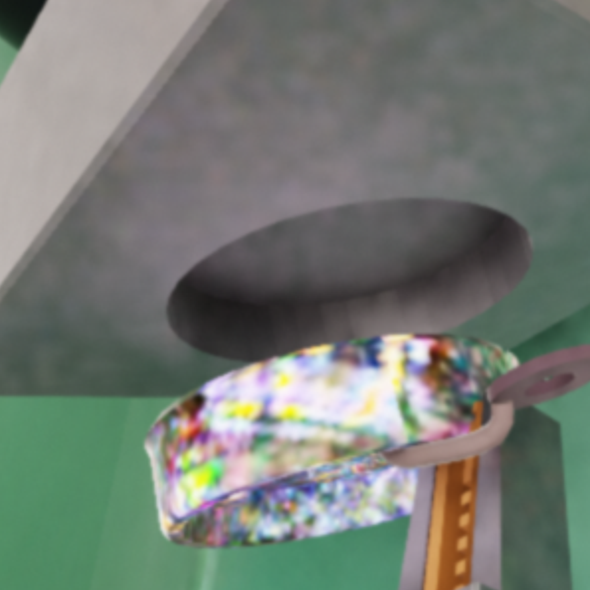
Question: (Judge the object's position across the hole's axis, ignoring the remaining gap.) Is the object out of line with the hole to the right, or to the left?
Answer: left
